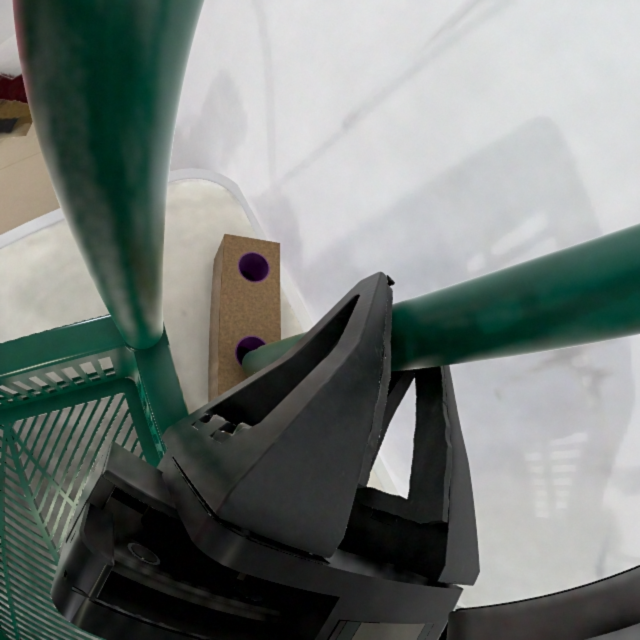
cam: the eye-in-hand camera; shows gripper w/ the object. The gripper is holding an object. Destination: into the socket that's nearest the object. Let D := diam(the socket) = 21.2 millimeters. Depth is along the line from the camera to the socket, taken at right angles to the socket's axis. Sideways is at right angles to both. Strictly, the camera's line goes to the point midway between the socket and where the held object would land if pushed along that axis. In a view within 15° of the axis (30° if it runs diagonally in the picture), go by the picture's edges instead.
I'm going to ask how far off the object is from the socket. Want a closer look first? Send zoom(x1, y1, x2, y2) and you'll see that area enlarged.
zoom(210, 310, 310, 410)
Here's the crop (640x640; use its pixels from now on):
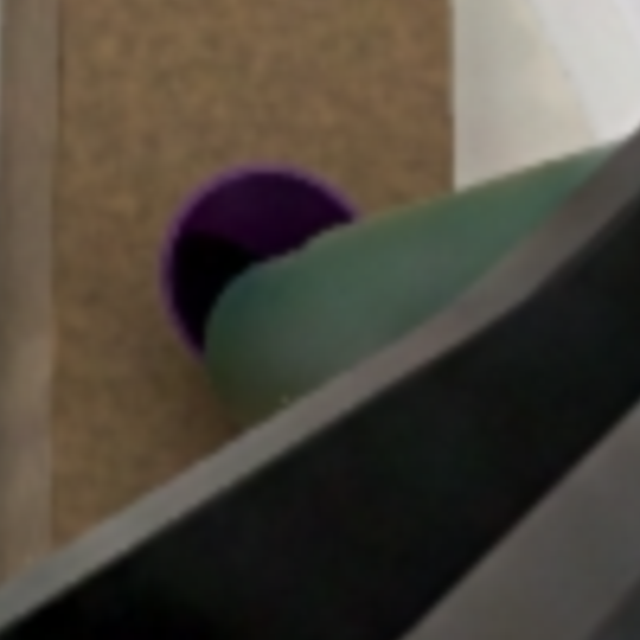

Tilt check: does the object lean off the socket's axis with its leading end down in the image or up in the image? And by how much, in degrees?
Up, 6°
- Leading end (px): (293, 352)
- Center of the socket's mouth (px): (273, 277)
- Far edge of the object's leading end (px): (368, 307)
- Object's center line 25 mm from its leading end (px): (395, 333)
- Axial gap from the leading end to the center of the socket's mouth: 3 mm
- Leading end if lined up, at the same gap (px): (282, 271)
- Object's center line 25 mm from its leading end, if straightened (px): (374, 311)
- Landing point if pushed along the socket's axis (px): (283, 357)
